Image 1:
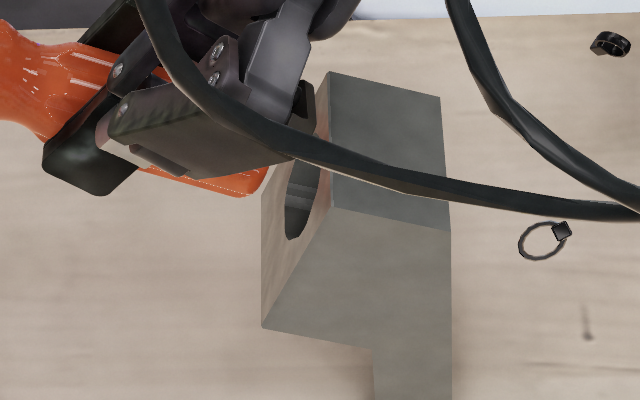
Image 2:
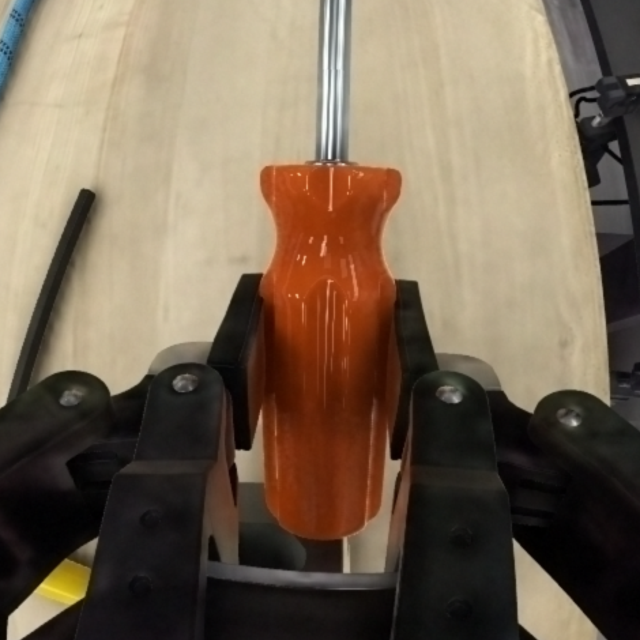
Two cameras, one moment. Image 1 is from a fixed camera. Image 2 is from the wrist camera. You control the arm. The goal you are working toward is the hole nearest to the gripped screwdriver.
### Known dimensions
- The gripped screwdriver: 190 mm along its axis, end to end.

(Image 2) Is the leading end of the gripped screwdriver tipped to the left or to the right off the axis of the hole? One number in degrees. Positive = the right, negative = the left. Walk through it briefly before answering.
Leading end at [323, 511]
50 mm back along its center line: [327, 330]
If it were straight, that would be at [310, 329]
The difference has a component of 16.0 px to the right
At about 4.49 px/mm, that's 16.0 / 4.49 = 3.6 mm
Its rear end leans asin(3.6 / 50) = 4° that way, so its leading end points to the left
So: -4

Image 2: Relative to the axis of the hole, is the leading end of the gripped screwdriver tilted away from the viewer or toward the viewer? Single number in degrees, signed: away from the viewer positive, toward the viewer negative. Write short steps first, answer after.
Leading end at [323, 511]
50 mm back along its center line: [327, 330]
If it were straight, that would be at [310, 329]
The difference has a component of 2.2 px toward the viewer
At about 1.37 px/mm, that's 2.2 / 1.37 = 1.6 mm
Its rear end leans asin(1.6 / 50) = 2° that way, so its leading end points away from the viewer
So: +2

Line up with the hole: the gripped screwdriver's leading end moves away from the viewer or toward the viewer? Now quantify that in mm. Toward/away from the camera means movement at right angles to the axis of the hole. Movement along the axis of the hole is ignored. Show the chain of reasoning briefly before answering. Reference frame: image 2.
Image 2: leading end at [323, 511], hole at [245, 556]
Image 1: leading end at [265, 152], hole at [302, 186]
Let g be the gap along the axis, d the offset away from image 2's camera, and s the offset to the right in image 2
s ≈ 21.2 mm
In image 2 it looks 8.4 mm out along the axis: 0.75 g + 0.66 d - 0.07 s = 8.4
In image 1 it looks -7.2 mm across the axis (down is positive): 0.79 d - 0.62 s = -7.2
Solving: g = 6.6 mm, d = 7.5 mm
So: toward, 7.5 mm

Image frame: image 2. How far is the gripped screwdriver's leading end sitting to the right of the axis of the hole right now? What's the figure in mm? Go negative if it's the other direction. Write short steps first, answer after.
Leading end at [323, 511], hole at [245, 556]
Gap along the axis ≈ 6.6 mm
Pushed straight in, it lands at [324, 530]
Its miss has a component of 82.4 px to the right
Scale that way ≈ 3.88 px/mm
Offset = 82.4 / 3.88 = 21.2 mm
So: +21.2
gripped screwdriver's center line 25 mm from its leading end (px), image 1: [182, 128]
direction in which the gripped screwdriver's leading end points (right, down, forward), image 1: [0.93, 0.27, 0.24]
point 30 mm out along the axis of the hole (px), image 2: [228, 458]
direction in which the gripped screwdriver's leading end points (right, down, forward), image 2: [-0.02, 0.98, 0.19]
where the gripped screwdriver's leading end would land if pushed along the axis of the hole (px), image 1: [287, 157]

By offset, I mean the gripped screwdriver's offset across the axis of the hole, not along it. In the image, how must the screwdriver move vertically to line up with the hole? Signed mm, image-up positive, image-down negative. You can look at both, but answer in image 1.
-7.0 mm

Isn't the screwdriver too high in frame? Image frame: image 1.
Yes
